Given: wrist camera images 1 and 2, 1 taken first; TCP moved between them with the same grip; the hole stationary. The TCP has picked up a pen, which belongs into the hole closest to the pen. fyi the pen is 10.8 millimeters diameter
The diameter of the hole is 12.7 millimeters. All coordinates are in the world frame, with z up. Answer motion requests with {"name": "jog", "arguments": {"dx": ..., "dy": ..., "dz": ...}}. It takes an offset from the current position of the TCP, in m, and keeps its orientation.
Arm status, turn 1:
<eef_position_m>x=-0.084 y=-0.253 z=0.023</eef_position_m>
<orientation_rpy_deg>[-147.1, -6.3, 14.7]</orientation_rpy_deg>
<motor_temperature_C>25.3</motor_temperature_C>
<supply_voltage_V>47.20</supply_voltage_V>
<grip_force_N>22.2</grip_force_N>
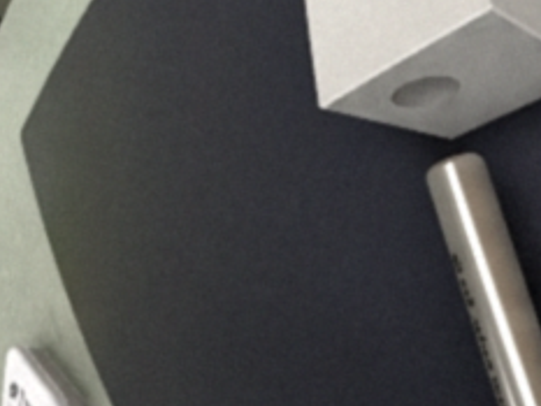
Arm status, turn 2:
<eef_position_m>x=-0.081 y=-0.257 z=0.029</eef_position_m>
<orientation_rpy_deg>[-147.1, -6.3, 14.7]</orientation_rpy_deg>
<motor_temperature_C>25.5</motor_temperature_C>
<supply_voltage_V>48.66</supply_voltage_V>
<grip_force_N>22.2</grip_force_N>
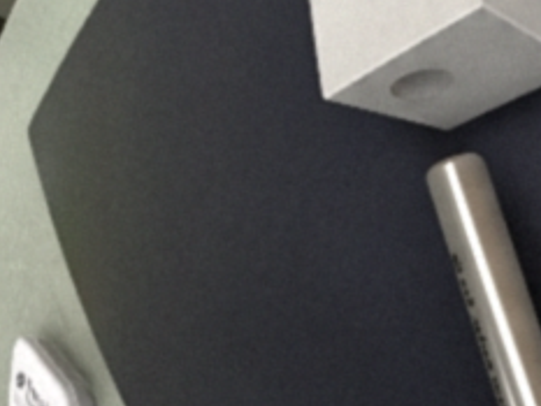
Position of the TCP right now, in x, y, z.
x=-0.081 y=-0.257 z=0.029

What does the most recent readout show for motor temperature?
25.5 C
